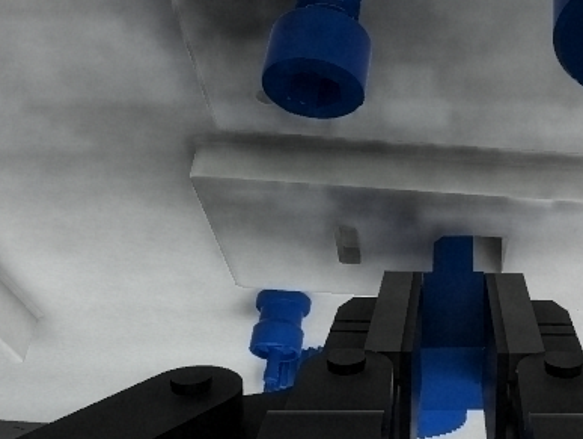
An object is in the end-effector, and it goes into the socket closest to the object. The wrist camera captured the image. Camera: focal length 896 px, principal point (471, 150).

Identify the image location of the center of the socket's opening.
(480, 257)
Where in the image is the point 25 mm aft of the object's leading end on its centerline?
(453, 372)
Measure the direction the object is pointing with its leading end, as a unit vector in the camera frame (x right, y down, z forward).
[-0.01, -0.70, 0.71]
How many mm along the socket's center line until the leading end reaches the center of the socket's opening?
3 mm
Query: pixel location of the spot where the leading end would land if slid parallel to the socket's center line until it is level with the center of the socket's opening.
(454, 249)
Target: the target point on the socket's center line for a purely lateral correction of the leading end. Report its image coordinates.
(479, 270)
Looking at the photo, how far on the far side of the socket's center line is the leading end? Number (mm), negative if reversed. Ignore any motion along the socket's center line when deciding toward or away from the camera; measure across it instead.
-3
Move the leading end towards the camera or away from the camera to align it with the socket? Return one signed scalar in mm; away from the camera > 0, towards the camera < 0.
3
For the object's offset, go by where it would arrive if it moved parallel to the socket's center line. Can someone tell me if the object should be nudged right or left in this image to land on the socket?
It should be nudged right.
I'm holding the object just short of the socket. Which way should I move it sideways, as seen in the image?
Right.
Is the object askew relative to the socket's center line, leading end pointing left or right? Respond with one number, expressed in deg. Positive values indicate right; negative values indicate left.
-3
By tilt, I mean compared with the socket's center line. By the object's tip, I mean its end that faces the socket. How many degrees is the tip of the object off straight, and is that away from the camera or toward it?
13°, away from the camera
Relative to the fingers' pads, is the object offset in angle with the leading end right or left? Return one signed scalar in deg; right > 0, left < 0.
0
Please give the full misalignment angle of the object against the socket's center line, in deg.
13°
